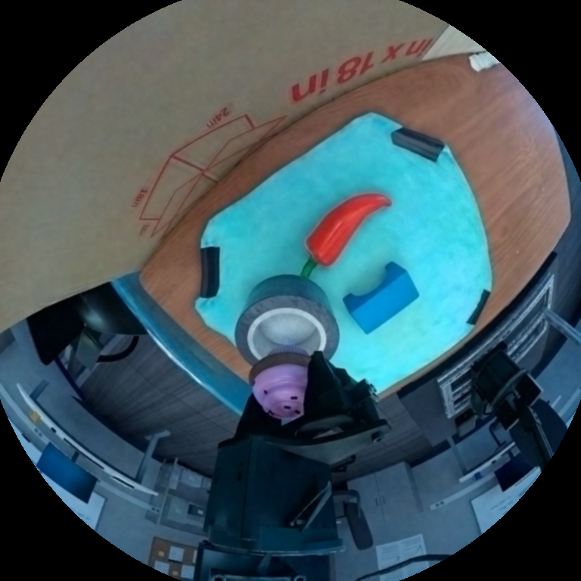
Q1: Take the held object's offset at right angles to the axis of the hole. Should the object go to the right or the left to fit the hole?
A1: It should go to the left.

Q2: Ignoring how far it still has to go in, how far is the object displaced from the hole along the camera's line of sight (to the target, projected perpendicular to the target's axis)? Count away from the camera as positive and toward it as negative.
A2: +3.9 mm
